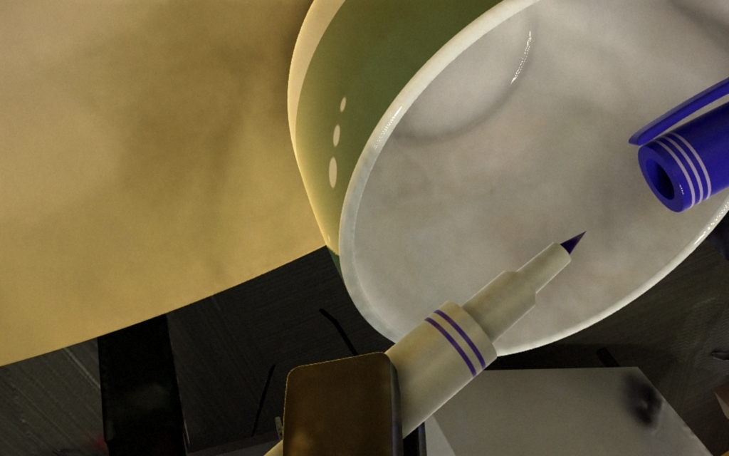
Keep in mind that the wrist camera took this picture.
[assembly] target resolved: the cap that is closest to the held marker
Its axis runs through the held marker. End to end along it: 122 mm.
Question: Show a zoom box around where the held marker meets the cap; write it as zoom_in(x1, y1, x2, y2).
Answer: zoom_in(359, 50, 729, 420)
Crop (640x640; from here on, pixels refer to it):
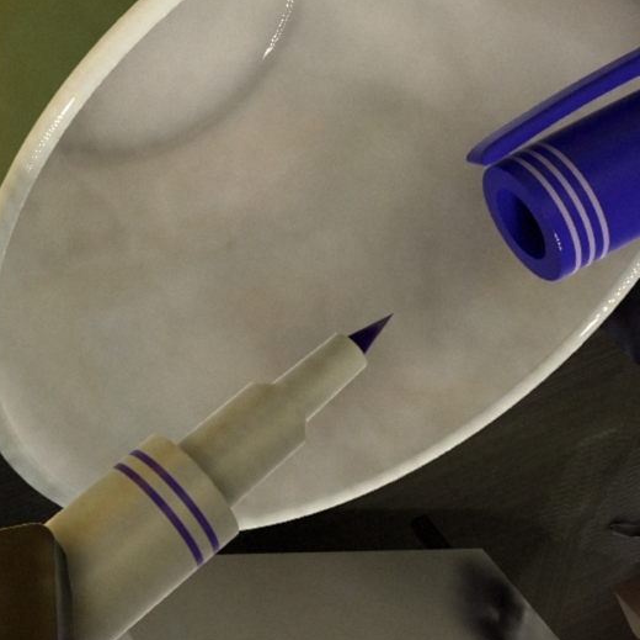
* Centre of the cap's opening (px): [520, 224]
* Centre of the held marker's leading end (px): [394, 312]
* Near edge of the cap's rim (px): [533, 216]
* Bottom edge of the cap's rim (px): [541, 259]
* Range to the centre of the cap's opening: 17.3 cm
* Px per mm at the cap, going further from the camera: 2.7
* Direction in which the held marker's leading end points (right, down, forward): [0.77, -0.60, 0.19]
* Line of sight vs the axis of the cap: 70 degrees
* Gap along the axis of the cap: 22.7 mm
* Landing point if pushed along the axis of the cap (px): [552, 229]
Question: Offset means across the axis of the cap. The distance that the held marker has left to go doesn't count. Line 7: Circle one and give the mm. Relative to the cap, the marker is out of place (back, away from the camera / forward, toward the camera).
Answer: Forward, toward the camera, 8.7 mm
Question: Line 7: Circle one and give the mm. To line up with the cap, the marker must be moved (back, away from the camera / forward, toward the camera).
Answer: Back, away from the camera, 8.7 mm
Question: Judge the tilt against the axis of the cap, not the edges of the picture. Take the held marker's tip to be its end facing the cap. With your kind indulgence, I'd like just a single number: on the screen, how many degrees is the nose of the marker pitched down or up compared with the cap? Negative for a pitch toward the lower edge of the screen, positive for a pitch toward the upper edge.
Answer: +12°
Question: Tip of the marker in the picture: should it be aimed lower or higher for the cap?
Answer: lower
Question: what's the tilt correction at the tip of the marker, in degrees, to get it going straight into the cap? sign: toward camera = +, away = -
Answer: +13°
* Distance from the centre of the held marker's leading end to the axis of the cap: 9.1 mm
